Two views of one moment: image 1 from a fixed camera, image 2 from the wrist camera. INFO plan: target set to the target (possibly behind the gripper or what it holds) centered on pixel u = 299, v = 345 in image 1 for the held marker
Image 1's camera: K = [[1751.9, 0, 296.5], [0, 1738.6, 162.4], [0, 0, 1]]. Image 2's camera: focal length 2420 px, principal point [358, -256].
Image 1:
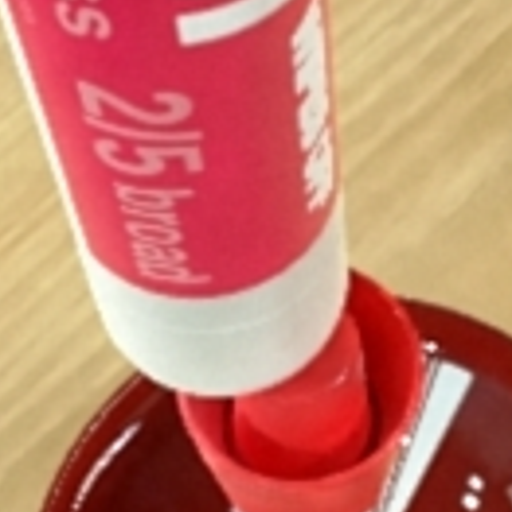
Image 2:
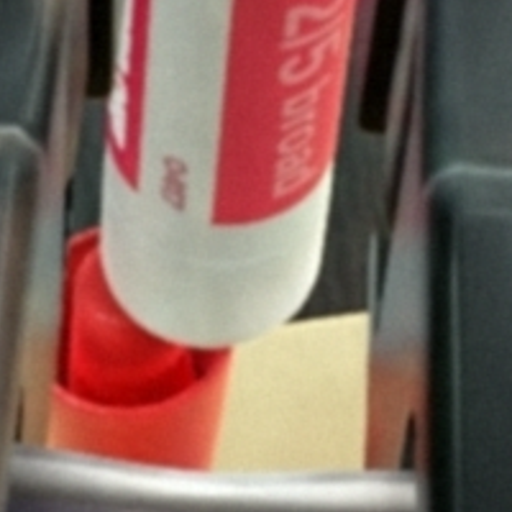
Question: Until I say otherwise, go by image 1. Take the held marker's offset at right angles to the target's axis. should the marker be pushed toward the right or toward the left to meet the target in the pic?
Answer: toward the right
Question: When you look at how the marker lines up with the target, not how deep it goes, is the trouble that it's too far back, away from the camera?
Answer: Yes
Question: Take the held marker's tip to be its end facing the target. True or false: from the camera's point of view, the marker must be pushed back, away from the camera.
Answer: False
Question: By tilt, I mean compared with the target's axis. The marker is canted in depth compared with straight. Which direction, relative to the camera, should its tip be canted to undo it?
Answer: Away from the camera
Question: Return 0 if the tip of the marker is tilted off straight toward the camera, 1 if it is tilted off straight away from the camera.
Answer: 0
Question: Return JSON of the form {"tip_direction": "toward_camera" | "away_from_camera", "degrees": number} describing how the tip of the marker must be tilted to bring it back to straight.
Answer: {"tip_direction": "away_from_camera", "degrees": 3}
